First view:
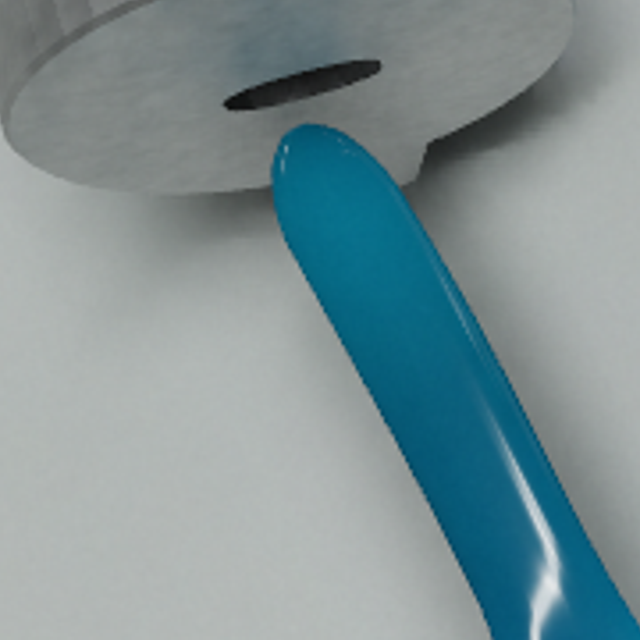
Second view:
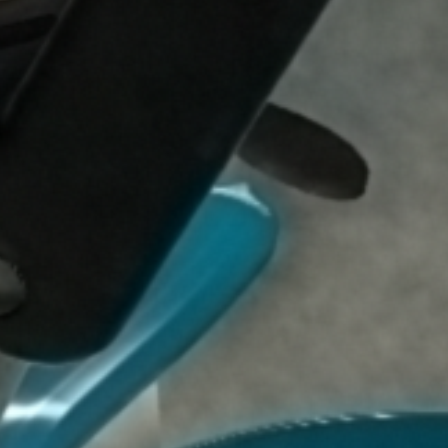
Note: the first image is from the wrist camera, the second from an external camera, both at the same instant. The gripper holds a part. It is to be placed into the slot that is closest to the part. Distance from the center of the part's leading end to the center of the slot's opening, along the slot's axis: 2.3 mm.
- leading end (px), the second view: (244, 194)
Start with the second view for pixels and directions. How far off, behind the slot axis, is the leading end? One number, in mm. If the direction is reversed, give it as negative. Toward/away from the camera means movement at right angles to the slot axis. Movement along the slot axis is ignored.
4.6
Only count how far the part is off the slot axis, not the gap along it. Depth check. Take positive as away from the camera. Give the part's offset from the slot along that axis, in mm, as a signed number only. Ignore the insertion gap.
+4.6
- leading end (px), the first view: (297, 130)
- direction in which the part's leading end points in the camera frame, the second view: [0.45, -0.38, 0.81]
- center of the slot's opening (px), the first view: (303, 85)
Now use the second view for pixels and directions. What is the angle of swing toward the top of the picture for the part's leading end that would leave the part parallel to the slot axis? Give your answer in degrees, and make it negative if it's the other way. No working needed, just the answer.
-9
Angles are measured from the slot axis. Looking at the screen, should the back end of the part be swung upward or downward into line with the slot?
upward
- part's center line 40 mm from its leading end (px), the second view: (46, 380)
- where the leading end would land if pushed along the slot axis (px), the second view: (259, 187)
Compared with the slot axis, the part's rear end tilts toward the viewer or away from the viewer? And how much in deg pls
toward, 8°
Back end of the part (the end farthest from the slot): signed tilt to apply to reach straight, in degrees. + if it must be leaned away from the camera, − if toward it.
8°
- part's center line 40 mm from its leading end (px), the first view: (499, 508)
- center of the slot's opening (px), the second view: (292, 149)
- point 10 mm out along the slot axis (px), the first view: (333, 190)
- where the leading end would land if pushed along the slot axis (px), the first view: (290, 107)
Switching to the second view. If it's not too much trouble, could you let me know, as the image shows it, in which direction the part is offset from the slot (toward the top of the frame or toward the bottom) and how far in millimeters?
Toward the bottom of the frame, 1.6 mm
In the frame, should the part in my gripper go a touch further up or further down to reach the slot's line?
up
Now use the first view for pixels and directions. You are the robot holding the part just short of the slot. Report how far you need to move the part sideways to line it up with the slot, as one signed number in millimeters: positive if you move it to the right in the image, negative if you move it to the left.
+1.7 mm
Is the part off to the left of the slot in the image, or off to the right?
It's off to the left.
